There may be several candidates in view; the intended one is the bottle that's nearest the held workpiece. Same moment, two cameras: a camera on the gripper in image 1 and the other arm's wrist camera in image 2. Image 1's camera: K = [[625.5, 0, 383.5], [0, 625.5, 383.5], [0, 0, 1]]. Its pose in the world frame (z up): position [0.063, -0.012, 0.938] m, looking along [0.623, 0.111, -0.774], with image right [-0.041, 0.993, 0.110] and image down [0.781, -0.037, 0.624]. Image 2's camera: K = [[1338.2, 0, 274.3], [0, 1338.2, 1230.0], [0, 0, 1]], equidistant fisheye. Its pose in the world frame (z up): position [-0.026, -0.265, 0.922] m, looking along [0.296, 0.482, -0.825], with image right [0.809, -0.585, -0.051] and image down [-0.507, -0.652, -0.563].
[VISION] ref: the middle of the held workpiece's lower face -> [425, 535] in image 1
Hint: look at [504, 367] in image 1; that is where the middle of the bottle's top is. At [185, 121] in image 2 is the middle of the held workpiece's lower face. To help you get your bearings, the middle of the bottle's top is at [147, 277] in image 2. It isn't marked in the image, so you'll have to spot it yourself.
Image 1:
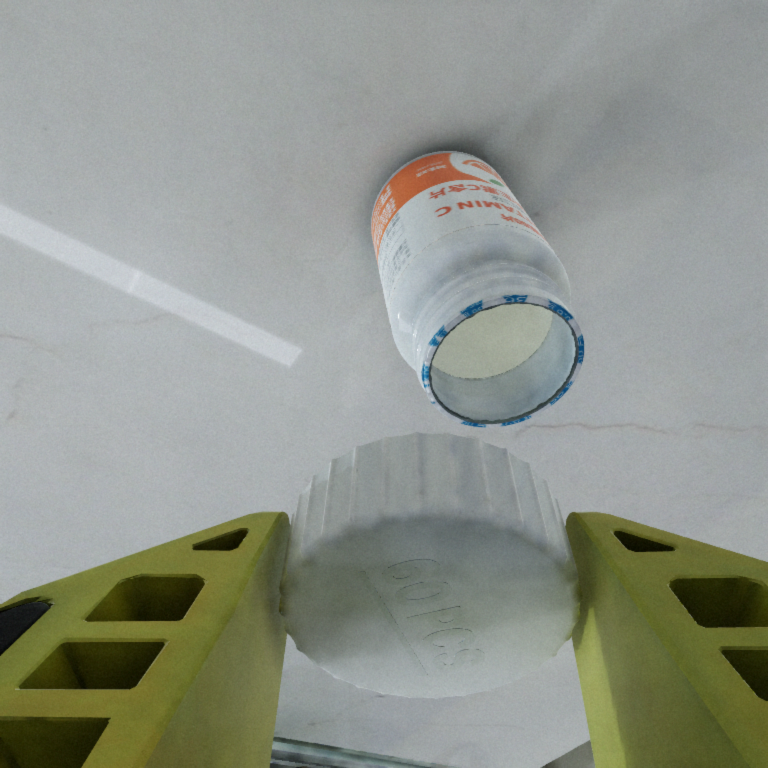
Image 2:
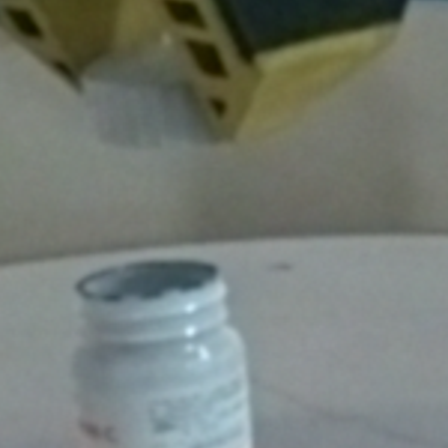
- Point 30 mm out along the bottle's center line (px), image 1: [547, 469]
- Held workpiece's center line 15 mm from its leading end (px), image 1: [429, 618]
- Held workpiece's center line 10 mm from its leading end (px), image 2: [182, 81]
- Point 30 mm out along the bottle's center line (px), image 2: [135, 164]
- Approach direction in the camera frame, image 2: [0.05, 0.56, 0.82]
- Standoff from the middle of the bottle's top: 42.8 mm
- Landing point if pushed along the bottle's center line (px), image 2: [200, 293]
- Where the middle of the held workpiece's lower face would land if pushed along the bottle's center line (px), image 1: [392, 370]
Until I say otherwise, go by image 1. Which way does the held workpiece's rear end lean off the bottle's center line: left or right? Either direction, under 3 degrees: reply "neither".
Left
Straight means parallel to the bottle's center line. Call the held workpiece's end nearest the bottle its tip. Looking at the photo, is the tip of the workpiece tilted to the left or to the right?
To the right.
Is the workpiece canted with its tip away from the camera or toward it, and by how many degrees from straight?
Tip away from the camera, 7°
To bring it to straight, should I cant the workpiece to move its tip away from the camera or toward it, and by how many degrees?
Tip toward the camera, 7°
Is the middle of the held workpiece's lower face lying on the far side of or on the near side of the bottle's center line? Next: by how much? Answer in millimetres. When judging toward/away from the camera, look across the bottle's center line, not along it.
Near side, 8.6 mm
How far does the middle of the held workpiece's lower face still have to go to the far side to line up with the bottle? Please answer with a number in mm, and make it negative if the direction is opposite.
+8.6
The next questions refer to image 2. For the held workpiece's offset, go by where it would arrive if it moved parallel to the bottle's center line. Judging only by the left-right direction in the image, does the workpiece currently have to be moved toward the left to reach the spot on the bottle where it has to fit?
Yes
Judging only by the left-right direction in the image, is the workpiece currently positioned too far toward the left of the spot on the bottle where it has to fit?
No
